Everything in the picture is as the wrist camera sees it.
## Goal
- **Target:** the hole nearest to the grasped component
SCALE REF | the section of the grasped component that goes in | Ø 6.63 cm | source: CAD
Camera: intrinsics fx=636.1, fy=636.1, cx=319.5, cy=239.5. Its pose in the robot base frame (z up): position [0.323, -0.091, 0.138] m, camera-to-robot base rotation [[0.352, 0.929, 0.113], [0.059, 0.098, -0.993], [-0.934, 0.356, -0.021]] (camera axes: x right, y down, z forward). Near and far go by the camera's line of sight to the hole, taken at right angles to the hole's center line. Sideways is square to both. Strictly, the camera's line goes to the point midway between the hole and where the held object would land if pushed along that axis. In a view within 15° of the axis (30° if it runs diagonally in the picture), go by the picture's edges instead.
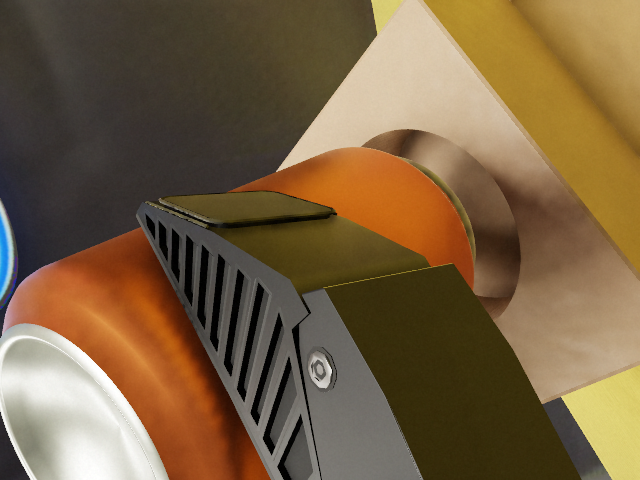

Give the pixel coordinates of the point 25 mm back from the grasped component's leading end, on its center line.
(350, 269)
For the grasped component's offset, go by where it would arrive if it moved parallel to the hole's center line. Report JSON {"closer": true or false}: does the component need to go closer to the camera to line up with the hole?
{"closer": true}
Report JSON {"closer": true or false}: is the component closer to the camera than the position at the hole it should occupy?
{"closer": false}
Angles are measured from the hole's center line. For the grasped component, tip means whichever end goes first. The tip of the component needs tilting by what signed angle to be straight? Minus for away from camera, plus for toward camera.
+8°
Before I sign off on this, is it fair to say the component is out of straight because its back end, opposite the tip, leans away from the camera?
No
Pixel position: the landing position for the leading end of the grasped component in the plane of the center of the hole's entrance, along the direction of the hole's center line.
(412, 229)
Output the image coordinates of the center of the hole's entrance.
(418, 237)
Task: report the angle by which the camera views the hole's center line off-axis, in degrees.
42°
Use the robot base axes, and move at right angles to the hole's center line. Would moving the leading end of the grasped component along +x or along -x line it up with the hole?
+x
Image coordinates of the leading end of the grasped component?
(393, 239)
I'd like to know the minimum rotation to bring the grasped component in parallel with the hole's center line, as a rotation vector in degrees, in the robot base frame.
[8, -1, 1]
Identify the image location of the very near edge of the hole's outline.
(501, 191)
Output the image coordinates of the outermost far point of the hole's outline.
(354, 272)
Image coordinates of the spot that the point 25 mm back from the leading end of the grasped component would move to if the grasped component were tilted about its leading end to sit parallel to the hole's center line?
(340, 269)
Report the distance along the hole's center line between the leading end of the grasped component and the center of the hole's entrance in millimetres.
10 mm
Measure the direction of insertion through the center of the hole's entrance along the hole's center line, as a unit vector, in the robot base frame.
[0.00, -0.64, -0.77]
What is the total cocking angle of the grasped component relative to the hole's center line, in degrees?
8°
